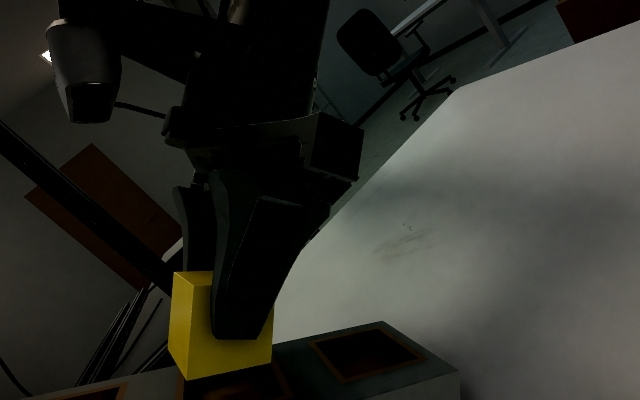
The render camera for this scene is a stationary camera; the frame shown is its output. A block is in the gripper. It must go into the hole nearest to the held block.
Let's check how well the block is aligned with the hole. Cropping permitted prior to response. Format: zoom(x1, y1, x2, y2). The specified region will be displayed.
zoom(130, 190, 340, 400)
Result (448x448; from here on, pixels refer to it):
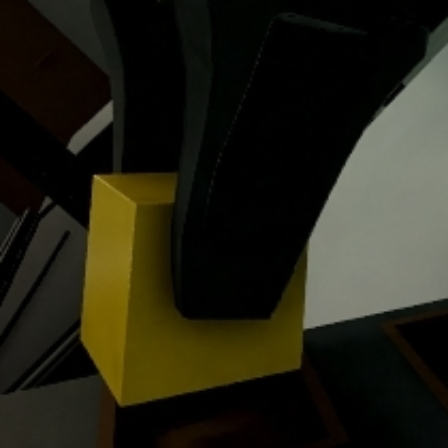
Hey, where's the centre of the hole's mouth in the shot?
x=215, y=410
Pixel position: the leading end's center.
x=187, y=353
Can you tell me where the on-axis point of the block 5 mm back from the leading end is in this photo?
x=188, y=332
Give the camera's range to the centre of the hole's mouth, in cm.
19.9 cm
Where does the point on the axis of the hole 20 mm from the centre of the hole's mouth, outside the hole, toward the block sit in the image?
x=209, y=327
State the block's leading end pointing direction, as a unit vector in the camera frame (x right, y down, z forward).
[-0.06, 1.00, -0.06]
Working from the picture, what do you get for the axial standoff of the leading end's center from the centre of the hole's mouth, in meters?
0.0132
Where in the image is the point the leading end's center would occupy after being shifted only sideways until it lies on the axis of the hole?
x=211, y=355
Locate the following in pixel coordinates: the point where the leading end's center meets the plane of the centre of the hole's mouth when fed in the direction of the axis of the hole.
x=191, y=408
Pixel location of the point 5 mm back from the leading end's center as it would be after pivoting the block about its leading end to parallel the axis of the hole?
x=185, y=333
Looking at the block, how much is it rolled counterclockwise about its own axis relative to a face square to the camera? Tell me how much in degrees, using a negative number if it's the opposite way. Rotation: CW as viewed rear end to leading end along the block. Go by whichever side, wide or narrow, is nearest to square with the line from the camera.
20
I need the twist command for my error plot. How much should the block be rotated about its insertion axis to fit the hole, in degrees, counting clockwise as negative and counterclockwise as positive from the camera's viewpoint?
-14°
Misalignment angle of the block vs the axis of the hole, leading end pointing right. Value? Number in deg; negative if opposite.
-8
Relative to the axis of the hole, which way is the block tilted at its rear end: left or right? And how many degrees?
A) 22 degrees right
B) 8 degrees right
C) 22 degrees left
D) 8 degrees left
B
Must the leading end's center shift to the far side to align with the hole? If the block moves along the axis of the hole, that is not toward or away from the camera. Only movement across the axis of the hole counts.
No
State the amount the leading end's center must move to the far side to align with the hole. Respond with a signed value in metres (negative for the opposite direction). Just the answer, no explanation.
-0.0034
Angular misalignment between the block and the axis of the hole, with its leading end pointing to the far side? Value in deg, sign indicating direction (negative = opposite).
-3
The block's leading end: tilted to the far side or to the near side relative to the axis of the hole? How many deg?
3 degrees to the near side
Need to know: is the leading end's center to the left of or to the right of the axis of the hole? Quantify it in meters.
0.0055 m left
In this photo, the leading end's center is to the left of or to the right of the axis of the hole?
Left
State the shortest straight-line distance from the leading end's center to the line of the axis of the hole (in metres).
0.0064
